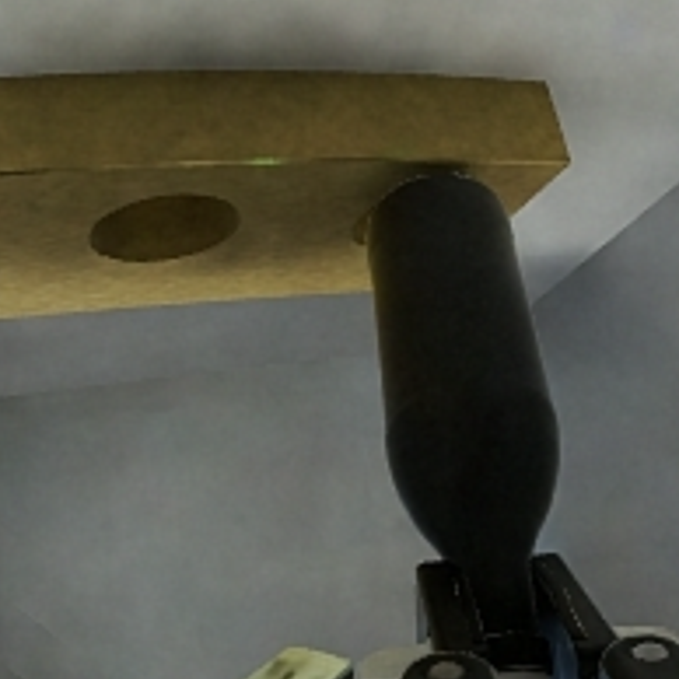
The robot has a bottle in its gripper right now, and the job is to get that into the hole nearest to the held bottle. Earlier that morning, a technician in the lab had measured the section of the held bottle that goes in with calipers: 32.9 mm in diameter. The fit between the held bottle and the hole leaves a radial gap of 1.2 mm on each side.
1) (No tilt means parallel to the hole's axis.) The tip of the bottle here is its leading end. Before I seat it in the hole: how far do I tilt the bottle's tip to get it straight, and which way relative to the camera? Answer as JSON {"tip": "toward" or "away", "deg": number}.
{"tip": "toward", "deg": 27}

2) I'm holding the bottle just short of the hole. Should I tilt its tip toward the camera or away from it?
Toward the camera.

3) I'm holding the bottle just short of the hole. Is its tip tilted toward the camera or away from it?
Away from the camera.

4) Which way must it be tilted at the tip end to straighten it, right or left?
left

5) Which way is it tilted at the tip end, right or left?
right

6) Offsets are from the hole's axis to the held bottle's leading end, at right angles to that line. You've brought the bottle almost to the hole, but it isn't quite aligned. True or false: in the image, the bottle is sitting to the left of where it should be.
False

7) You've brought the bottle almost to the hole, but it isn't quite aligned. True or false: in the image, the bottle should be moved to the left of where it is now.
True

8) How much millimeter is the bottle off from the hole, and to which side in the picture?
3.4 mm to the right

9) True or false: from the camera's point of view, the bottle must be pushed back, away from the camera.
True
